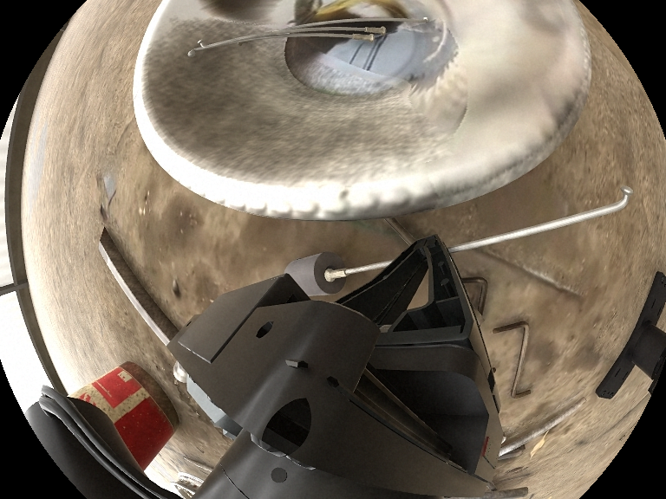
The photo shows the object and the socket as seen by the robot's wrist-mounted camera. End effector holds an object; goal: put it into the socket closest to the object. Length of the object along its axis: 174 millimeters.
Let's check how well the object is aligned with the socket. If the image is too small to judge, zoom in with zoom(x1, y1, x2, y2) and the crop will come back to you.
zoom(270, 220, 370, 320)
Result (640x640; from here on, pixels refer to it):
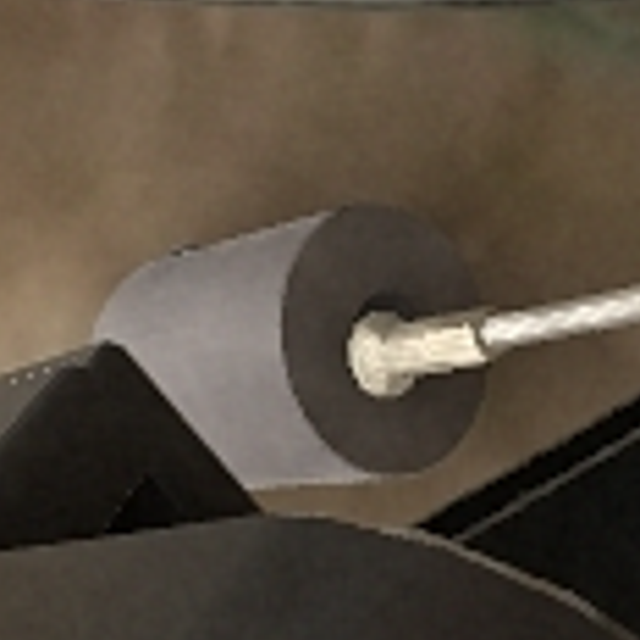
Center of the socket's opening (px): [390, 338]
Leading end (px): [372, 356]
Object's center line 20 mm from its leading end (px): [503, 331]
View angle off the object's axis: 40.1°
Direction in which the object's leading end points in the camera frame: [-0.65, 0.20, 0.73]
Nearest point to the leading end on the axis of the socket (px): [401, 336]
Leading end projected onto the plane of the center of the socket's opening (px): [362, 358]

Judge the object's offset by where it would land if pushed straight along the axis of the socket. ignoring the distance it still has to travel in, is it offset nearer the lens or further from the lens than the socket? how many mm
nearer the lens, 4.4 mm

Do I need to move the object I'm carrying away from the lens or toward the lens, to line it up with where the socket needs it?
I need to move it away from the lens.

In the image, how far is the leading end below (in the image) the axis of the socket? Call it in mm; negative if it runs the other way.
1.6

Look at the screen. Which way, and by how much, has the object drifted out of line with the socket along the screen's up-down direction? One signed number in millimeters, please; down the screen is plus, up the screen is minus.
+1.6 mm
